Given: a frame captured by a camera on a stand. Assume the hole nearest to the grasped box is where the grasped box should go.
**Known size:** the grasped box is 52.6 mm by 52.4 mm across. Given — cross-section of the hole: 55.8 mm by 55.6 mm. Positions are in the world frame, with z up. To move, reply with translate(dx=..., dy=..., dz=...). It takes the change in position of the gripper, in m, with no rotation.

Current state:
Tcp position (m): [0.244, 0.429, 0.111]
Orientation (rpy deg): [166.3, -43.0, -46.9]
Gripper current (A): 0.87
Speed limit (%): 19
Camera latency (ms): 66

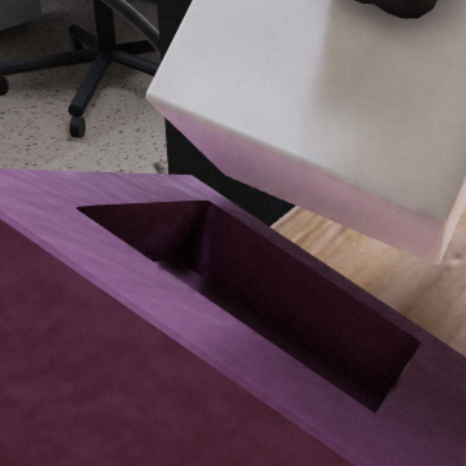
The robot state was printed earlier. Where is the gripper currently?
[0.244, 0.429, 0.111]
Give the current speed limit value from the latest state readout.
19%
